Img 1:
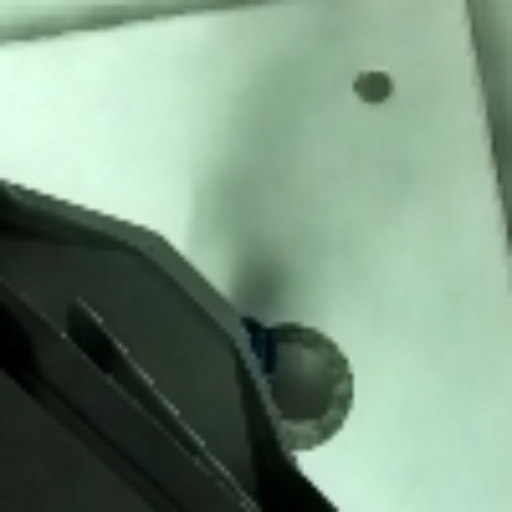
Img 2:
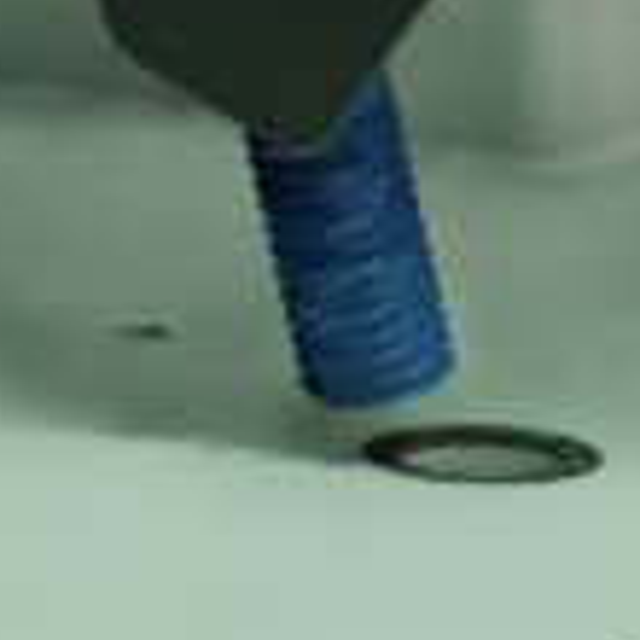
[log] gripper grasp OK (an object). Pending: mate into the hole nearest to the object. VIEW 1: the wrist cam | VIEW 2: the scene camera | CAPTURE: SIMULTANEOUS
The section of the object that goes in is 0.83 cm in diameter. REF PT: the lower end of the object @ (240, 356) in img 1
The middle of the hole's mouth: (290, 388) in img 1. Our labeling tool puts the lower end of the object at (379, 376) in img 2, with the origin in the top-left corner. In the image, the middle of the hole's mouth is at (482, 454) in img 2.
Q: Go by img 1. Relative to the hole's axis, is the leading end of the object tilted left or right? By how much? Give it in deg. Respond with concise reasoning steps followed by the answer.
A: Leading end at (240, 356)
10 mm back along its center line: (196, 357)
If it were straight, that would be at (229, 364)
The difference has a component of 33.9 px left
At about 10.51 px/mm, that's 33.9 / 10.51 = 3.2 mm
Its rear end leans asin(3.2 / 10) = 19° that way, so its leading end points right
Answer: right, 19°
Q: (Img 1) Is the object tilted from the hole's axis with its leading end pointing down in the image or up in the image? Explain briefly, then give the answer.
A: Leading end at (240, 356)
10 mm back along its center line: (196, 357)
If it were straight, that would be at (229, 364)
The difference has a component of 6.6 px up in the image
At about 10.74 px/mm, that's 6.6 / 10.74 = 0.6 mm
Its rear end leans asin(0.6 / 10) = 3° that way, so its leading end points down in the image
Answer: down
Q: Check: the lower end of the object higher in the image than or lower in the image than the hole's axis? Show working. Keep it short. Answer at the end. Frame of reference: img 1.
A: Leading end at (240, 356), hole at (290, 388)
Gap along the axis ≈ 4.4 mm
Pushed straight in, it lands at (244, 353)
Its miss has a component of 34.0 px up in the image
Scale that way ≈ 10.02 px/mm
Offset = 34.0 / 10.02 = 3.4 mm
Answer: higher
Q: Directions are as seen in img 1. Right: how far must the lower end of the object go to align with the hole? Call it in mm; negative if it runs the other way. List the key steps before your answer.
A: Leading end at (240, 356), hole at (290, 388)
Gap along the axis ≈ 4.4 mm
Pushed straight in, it lands at (244, 353)
Its miss has a component of 45.5 px left
Scale that way ≈ 9.84 px/mm
Offset = 45.5 / 9.84 = 4.6 mm
Answer: +4.6
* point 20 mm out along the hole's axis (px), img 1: (274, 407)
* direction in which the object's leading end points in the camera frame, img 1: [0.44, 0.17, 0.88]
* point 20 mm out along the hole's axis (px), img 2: (496, 79)
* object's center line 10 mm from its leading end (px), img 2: (338, 207)
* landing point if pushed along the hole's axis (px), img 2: (377, 458)
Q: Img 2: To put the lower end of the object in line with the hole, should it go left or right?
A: right
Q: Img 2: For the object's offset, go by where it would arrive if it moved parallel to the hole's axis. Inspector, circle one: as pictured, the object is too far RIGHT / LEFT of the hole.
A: Left
